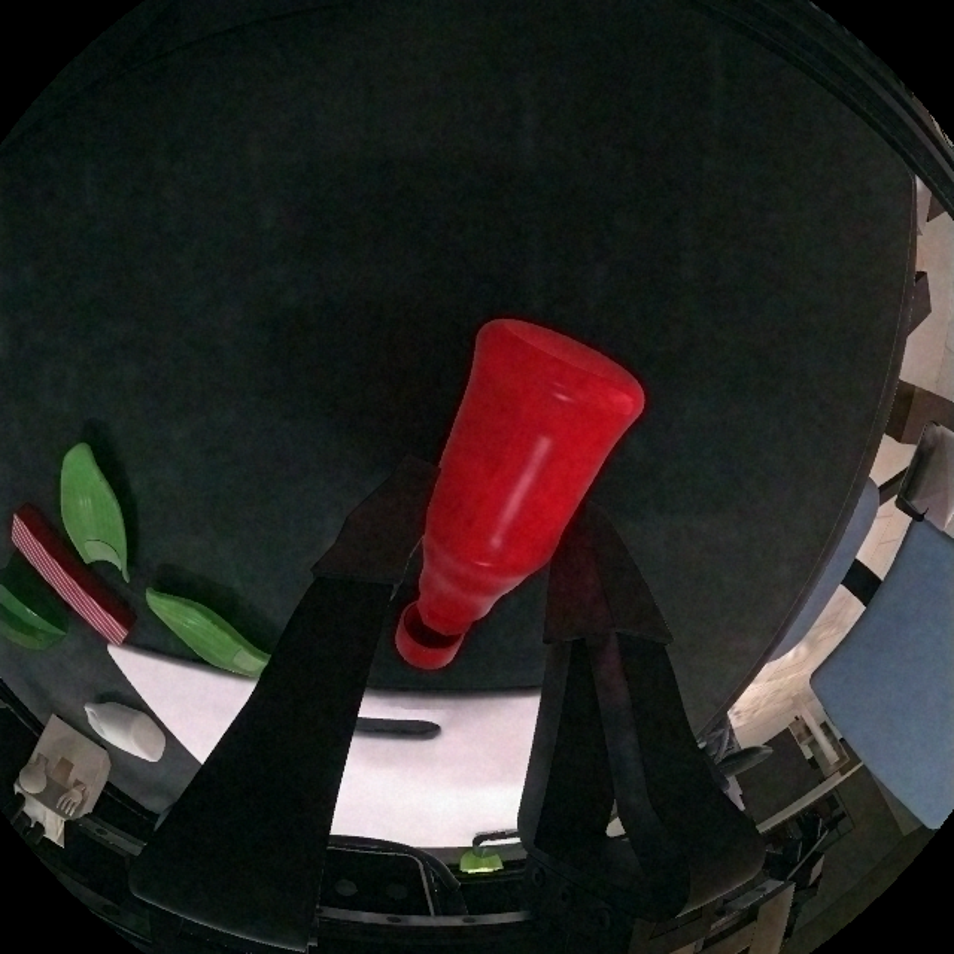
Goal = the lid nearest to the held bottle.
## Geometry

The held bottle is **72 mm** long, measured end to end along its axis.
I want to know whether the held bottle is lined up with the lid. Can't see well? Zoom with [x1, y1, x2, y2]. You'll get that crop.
[320, 470, 640, 790]
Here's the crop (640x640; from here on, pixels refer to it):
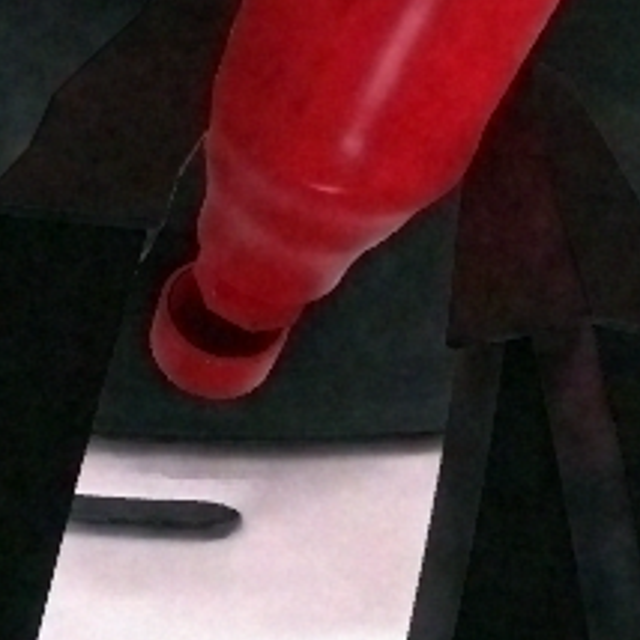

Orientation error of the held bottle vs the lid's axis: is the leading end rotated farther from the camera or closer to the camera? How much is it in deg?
0°

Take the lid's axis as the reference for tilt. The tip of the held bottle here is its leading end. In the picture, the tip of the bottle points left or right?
left

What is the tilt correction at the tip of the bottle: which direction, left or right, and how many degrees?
Right, 3°

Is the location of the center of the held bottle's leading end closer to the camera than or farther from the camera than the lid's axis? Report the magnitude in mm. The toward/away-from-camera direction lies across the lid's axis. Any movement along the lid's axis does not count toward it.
7.7 mm closer

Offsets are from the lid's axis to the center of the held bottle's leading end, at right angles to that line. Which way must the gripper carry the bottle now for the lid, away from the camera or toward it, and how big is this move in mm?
Away from the camera, 7.7 mm.

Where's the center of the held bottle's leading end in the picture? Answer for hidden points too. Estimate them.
(251, 282)

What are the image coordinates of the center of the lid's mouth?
(226, 308)

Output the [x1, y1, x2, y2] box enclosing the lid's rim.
[170, 263, 280, 355]

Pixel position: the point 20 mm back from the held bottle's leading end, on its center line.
(301, 183)

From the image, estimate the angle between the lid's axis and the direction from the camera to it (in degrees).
37

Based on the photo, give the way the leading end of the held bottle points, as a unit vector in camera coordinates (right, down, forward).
[-0.33, 0.79, 0.52]

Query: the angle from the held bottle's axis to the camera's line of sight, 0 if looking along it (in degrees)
39
